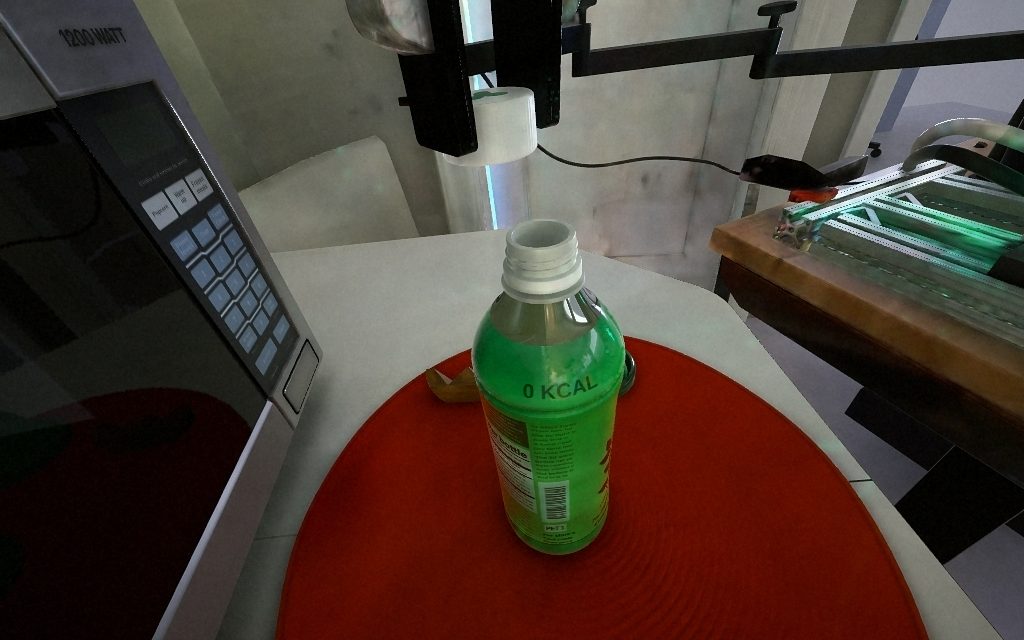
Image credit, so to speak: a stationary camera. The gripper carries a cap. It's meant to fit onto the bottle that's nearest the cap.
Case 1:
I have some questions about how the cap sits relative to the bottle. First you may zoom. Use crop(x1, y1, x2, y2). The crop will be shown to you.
crop(360, 40, 620, 300)
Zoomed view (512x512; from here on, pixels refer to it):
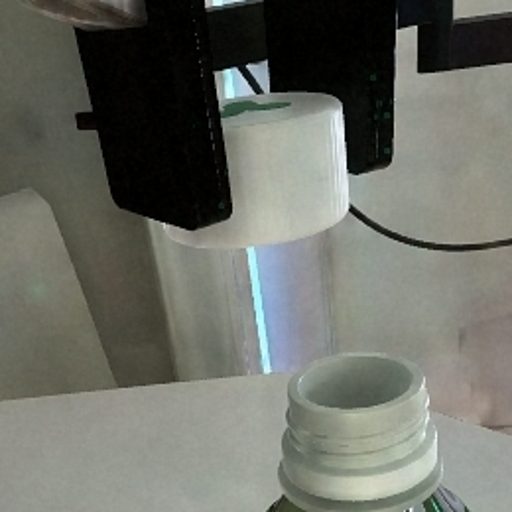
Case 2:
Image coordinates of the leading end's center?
(257, 220)
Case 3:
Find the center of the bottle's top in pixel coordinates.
(354, 380)
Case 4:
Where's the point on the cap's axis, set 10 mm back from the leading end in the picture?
(248, 154)
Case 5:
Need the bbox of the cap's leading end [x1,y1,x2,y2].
[165, 195, 349, 251]
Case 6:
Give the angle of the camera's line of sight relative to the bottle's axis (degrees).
64°
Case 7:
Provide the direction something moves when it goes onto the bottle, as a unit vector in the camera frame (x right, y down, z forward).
[0.10, 0.78, 0.62]
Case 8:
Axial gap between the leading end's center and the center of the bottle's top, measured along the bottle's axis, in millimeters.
28.7 mm
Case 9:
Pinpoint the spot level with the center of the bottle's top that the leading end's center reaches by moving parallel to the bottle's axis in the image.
(277, 380)
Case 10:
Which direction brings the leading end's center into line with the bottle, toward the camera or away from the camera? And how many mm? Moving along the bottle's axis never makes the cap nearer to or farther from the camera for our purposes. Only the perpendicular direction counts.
Toward, 3.0 mm
